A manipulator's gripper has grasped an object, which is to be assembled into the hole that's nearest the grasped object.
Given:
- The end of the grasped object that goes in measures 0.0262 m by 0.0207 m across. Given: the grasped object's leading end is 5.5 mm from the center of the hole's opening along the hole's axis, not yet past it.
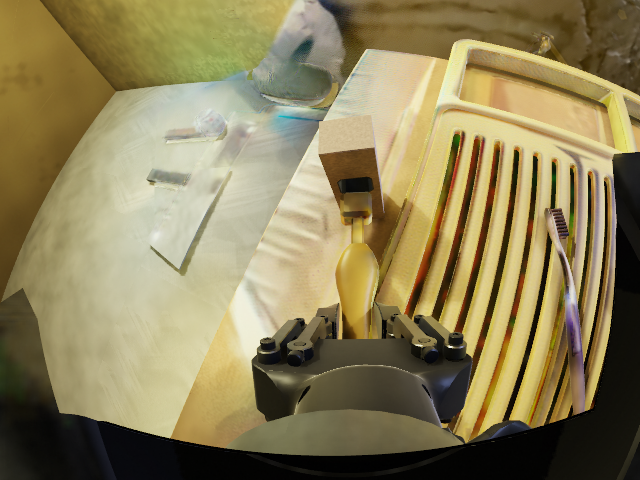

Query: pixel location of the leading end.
(356, 196)

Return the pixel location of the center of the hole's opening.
(355, 185)

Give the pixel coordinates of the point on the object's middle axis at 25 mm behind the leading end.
(357, 222)

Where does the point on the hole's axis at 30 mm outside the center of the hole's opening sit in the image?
(357, 217)

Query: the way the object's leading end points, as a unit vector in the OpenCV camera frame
[0.02, -0.90, 0.45]

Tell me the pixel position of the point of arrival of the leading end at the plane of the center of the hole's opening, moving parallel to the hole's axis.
(355, 191)

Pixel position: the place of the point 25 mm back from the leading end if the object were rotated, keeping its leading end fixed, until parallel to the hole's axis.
(357, 223)

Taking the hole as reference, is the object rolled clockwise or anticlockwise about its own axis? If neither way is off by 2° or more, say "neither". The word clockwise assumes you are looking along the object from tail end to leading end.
clockwise

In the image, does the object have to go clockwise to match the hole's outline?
No.

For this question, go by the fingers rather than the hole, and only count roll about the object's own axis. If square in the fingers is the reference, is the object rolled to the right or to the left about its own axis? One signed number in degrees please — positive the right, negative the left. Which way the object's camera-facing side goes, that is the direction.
-1

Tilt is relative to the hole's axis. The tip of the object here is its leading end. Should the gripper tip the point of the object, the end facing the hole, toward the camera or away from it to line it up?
Toward the camera

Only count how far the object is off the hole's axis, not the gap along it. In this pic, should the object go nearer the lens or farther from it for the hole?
Nearer
